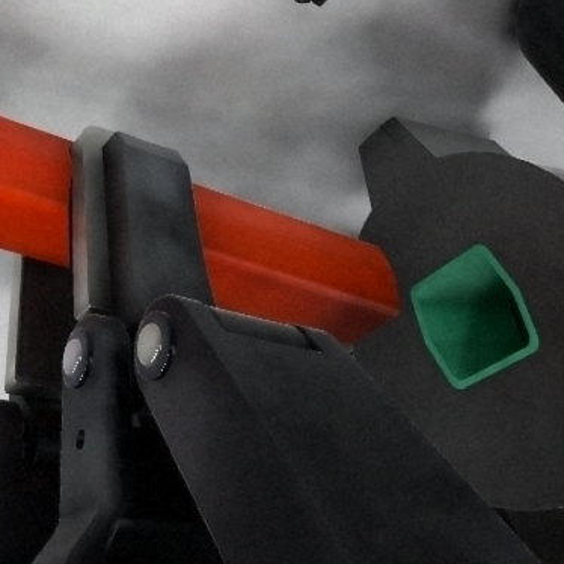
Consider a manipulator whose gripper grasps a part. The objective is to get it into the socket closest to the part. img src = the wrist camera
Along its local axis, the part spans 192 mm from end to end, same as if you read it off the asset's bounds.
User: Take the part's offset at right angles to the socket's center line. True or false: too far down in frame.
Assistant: False
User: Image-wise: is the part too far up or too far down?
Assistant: Too far up
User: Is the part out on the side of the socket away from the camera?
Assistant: Yes
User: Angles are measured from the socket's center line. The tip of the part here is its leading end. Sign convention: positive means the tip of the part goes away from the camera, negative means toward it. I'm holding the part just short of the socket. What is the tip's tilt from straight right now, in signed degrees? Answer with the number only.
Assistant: -3
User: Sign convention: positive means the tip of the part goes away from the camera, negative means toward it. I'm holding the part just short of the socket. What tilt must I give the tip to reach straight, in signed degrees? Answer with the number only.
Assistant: 3
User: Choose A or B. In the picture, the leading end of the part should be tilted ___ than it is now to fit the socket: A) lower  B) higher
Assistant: B
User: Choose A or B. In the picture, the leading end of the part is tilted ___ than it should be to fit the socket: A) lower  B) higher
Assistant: A
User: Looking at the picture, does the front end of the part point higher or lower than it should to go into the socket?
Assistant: lower
